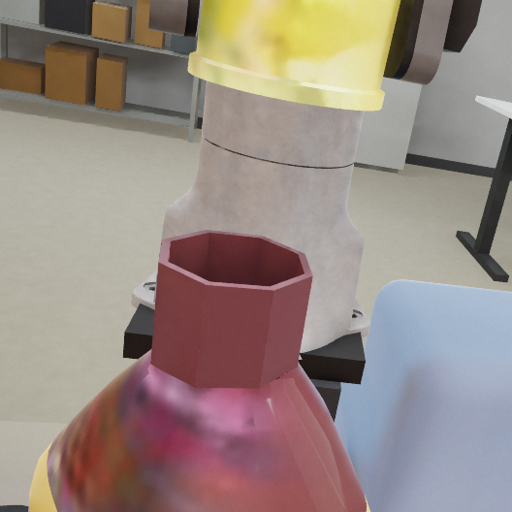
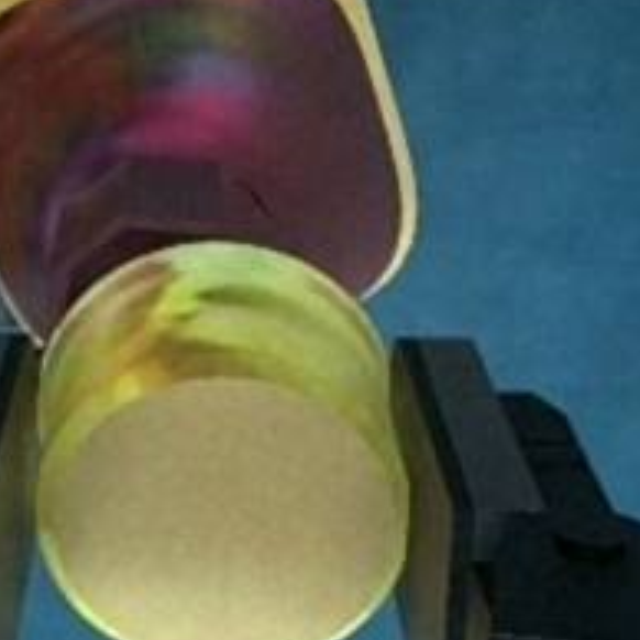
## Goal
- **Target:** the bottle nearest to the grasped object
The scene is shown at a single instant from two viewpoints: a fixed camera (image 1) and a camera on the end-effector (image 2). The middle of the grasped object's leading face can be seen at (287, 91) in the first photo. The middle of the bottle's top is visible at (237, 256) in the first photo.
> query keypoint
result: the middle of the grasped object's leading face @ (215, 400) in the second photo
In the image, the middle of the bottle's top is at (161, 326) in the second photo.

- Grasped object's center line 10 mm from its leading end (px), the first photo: (296, 31)
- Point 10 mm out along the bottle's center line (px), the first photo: (244, 203)
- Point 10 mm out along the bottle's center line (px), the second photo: (158, 367)
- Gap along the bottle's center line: 0.029 m
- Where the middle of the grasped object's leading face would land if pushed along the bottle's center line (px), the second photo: (215, 273)
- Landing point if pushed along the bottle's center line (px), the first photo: (264, 246)

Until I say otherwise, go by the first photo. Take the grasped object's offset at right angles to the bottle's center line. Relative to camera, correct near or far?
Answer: Near

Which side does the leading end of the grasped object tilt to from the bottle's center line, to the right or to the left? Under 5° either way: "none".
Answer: none

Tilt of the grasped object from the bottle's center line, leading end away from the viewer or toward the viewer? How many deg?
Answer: Toward, 1°

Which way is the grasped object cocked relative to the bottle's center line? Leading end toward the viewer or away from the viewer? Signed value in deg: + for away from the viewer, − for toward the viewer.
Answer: -1

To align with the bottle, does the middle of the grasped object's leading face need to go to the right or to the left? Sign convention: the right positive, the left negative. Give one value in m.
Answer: -0.005

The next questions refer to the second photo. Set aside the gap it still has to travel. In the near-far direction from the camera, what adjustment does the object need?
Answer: Move it farther from the camera.

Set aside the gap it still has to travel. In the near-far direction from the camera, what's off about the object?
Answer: It's too near the camera.
